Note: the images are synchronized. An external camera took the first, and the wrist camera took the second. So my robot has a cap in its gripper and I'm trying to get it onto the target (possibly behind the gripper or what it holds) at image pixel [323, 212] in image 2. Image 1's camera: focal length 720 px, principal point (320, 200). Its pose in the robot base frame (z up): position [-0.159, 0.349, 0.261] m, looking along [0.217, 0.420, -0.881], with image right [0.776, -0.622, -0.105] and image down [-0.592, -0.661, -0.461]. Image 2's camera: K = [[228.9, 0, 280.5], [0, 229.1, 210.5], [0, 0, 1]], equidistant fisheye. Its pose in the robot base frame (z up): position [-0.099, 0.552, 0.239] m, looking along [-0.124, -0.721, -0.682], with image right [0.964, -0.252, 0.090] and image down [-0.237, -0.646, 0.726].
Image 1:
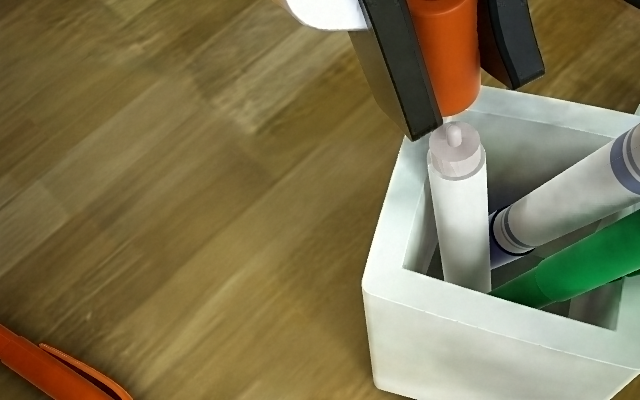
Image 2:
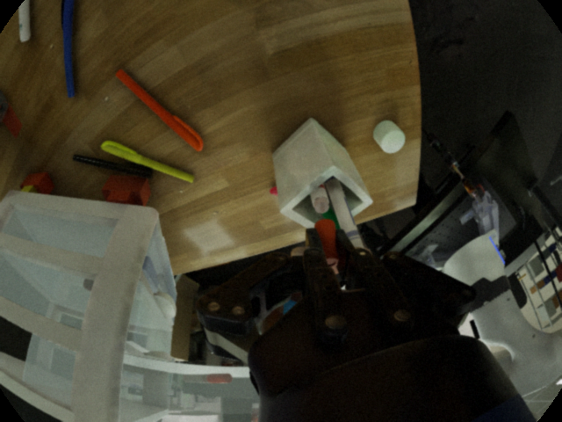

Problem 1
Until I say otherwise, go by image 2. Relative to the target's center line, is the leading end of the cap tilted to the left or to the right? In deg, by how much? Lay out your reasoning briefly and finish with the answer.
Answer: Leading end at (324, 225)
30 mm back along its center line: (329, 259)
If it were straight, that would be at (333, 259)
The difference has a component of 4.5 px to the left
At about 1.46 px/mm, that's 4.5 / 1.46 = 3.1 mm
Its tail end leans asin(3.1 / 30) = 6° that way, so its leading end points to the right
So: Right, 6°
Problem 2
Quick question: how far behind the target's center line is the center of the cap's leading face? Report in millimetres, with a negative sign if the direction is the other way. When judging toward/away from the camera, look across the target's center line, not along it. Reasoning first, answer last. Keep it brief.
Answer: Image 2: leading end at (324, 225), target at (323, 212)
Image 1: leading end at (442, 85), target at (454, 128)
Let g be the gap along the axis, d the offset away from image 2's camera, and s the offset to the right in image 2
s ≈ -1.8 mm
In image 2 it looks 10.0 mm out along the axis: 0.76 g + 0.65 d = 10.0
In image 1 it looks 8.7 mm out along the axis: 0.55 g - 0.51 d + 0.66 s = 8.7
Solving: g = 15.5 mm, d = -2.7 mm
So: -2.7
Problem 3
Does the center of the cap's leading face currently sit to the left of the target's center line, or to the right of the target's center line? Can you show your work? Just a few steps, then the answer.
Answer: Leading end at (324, 225), target at (323, 212)
Gap along the axis ≈ 15.6 mm
Pushed straight on, it lands at (320, 210)
Its miss has a component of 2.3 px to the left
Scale that way ≈ 1.23 px/mm
Offset = 2.3 / 1.23 = 1.9 mm
So: Left
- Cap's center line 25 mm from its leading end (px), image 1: (436, 10)
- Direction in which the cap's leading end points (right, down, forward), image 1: [0.20, 0.41, 0.89]
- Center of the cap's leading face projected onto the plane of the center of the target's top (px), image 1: (439, 125)
